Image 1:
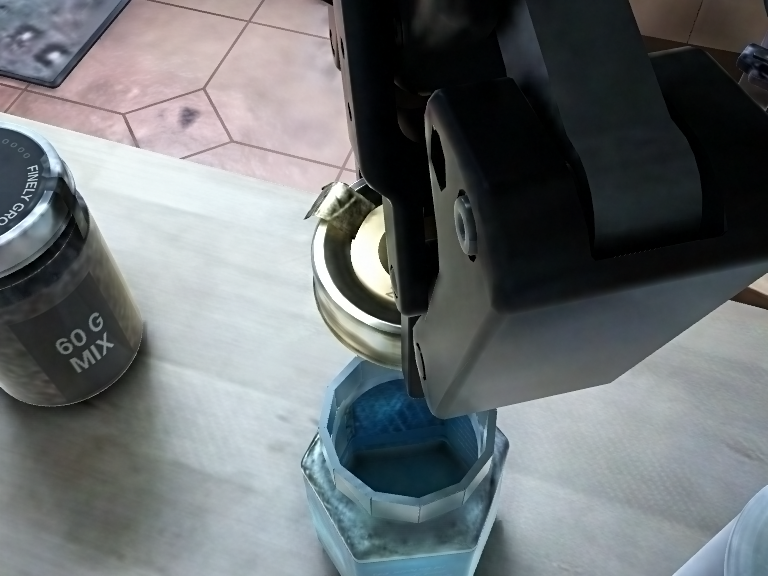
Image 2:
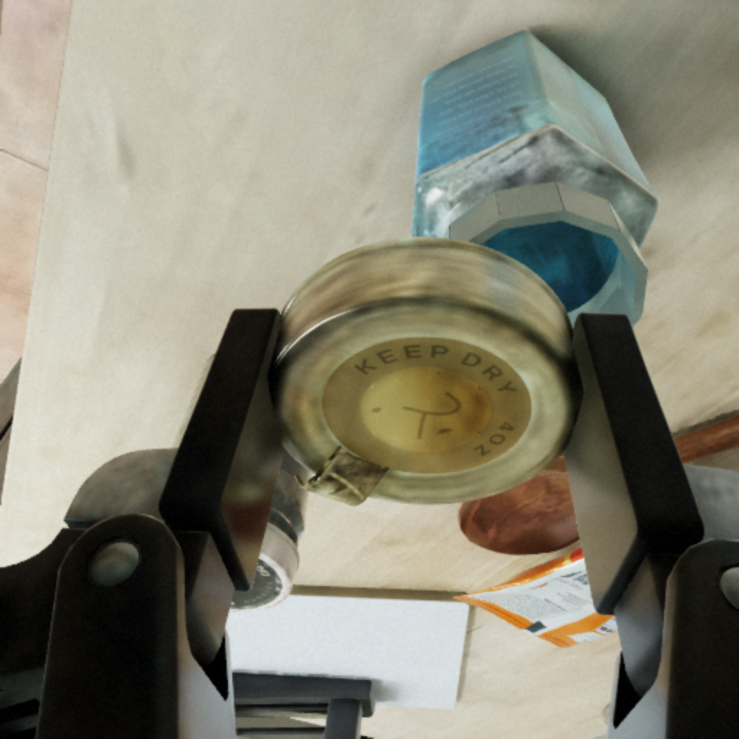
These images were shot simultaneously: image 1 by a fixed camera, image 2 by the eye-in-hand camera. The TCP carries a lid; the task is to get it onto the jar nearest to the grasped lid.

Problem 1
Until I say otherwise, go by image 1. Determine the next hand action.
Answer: Move the lid 23.6 mm nearer to the camera. Then push it straight on.
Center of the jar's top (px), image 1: (408, 418)
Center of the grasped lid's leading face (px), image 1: (419, 278)
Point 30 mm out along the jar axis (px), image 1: (411, 355)
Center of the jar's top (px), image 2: (535, 306)
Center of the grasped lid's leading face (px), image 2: (421, 361)
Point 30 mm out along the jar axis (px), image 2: (557, 419)
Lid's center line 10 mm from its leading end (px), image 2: (420, 406)
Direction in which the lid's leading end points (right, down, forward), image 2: [0.07, -0.70, 0.71]
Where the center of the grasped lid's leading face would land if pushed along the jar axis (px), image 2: (423, 276)
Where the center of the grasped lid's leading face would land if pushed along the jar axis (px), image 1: (416, 334)
